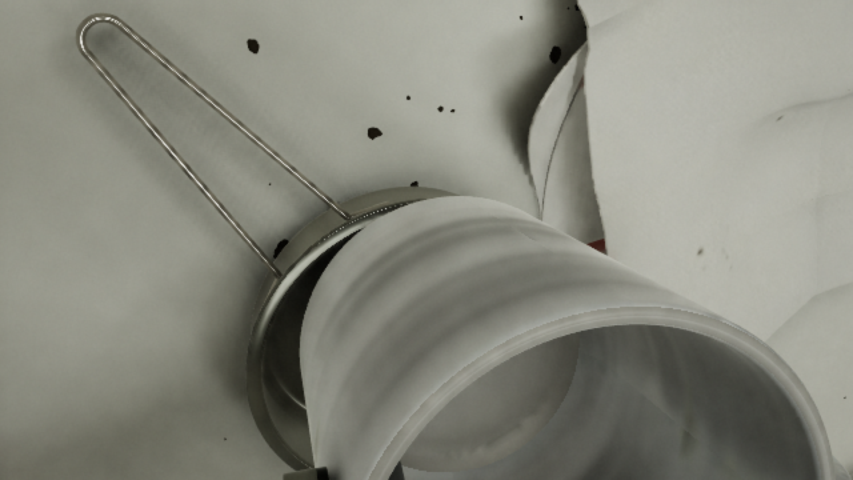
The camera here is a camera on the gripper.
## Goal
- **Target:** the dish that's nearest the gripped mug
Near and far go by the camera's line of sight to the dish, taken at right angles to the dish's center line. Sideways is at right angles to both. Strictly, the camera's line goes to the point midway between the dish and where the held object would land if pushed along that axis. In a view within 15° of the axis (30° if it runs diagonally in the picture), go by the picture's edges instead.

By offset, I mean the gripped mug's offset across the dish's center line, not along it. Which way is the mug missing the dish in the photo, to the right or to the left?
It's missing it to the right.
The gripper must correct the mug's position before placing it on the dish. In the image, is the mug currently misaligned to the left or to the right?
To the right
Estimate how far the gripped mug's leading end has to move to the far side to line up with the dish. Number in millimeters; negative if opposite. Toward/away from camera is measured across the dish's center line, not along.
7.0
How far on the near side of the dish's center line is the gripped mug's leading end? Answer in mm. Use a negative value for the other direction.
7.0
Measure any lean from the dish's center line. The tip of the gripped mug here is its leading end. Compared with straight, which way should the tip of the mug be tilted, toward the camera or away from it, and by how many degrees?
Toward the camera, 12.5°
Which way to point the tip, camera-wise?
Toward the camera.
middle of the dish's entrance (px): (418, 358)
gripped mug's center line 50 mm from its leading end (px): (509, 425)
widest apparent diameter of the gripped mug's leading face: 297 px
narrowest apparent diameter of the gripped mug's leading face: 270 px
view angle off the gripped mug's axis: 25.3 degrees
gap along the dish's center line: 10.8 mm
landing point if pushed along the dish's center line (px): (436, 322)
